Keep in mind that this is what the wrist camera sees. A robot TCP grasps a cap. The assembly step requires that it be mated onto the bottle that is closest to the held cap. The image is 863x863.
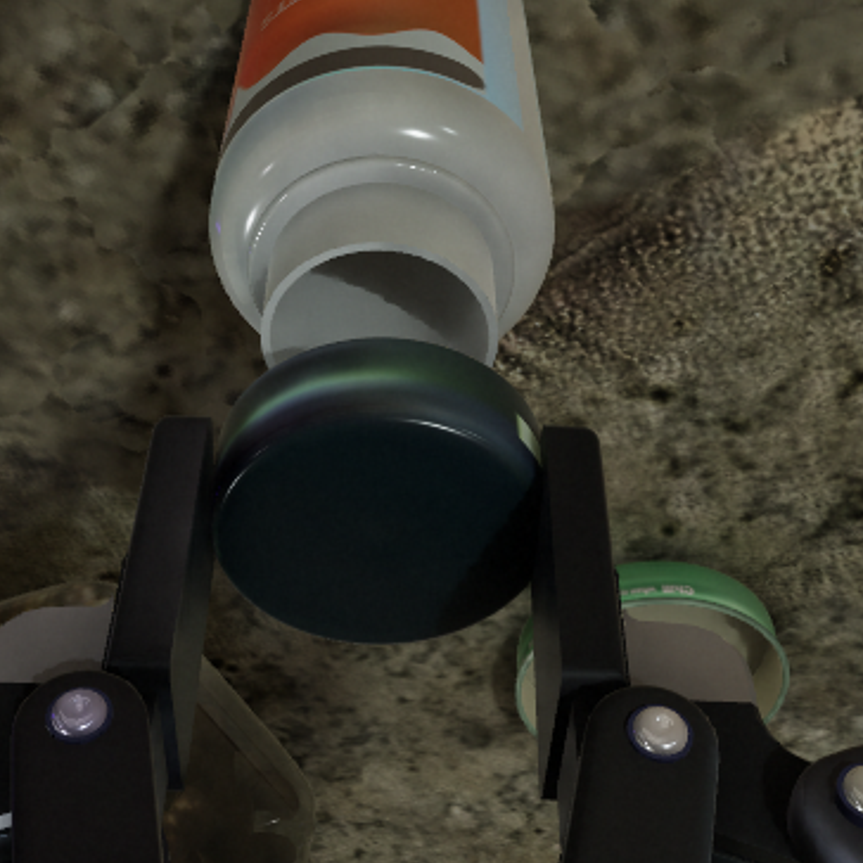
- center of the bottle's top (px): (379, 340)
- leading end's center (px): (380, 461)
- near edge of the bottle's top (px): (381, 241)
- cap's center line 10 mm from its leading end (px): (381, 520)
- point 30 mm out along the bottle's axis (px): (375, 501)
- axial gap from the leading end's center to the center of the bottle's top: 19.4 mm
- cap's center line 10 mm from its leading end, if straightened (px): (379, 519)
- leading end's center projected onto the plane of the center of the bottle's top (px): (383, 362)
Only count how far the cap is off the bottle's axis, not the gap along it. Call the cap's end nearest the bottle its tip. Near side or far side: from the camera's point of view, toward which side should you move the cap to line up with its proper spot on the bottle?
Near side
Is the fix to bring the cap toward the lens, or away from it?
Toward the lens, 3.6 mm.
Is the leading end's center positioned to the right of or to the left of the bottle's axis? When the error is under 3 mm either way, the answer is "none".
none
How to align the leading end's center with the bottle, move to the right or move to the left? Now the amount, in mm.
left, 0.5 mm
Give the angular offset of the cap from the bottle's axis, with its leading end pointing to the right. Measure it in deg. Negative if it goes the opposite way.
-1
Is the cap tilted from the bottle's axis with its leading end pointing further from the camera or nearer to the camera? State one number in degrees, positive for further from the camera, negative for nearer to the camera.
-1
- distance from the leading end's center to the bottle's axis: 3.7 mm
